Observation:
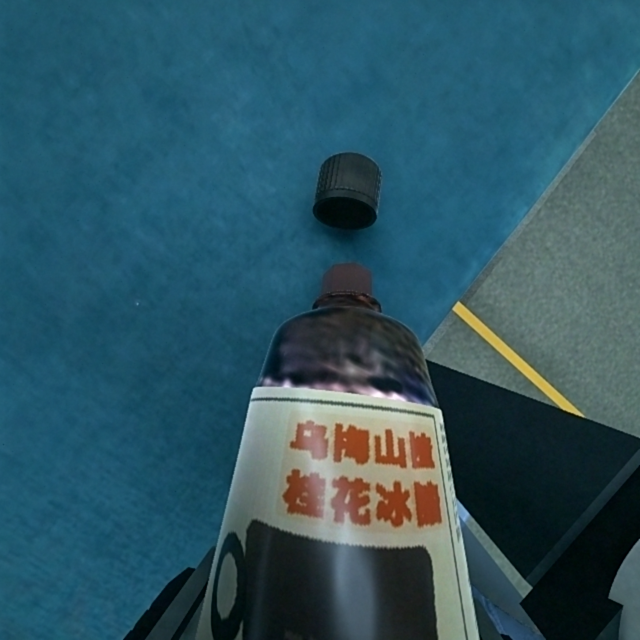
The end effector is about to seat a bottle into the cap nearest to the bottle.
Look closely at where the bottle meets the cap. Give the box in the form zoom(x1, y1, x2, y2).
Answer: zoom(170, 170, 530, 530)
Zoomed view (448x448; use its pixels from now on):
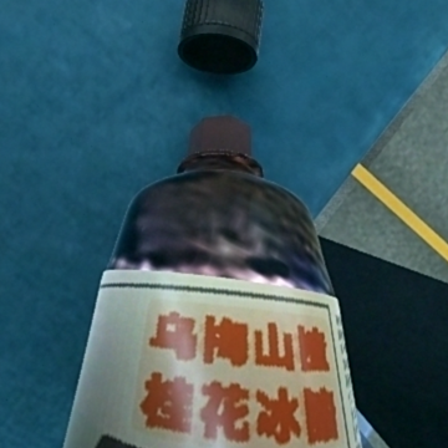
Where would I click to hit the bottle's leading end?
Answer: (221, 136)
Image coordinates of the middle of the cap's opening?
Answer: (216, 57)
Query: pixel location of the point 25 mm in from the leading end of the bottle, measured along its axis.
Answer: (218, 191)
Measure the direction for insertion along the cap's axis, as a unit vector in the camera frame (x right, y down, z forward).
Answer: [0.15, -0.99, 0.00]
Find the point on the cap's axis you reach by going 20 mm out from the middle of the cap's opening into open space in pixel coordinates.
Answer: (209, 108)
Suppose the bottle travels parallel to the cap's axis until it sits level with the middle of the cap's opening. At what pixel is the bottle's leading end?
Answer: (231, 65)
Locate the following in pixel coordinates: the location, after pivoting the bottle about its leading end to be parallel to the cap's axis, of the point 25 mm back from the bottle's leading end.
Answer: (211, 197)
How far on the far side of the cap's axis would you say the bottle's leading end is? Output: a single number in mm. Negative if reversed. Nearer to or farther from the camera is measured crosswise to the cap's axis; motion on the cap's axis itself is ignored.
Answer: 4.8
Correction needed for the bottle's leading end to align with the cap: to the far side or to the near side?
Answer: Near side
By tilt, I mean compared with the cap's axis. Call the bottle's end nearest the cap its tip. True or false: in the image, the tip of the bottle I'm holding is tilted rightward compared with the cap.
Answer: False
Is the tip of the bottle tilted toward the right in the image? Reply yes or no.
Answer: no
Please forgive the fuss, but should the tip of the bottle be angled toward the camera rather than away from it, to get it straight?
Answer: Yes
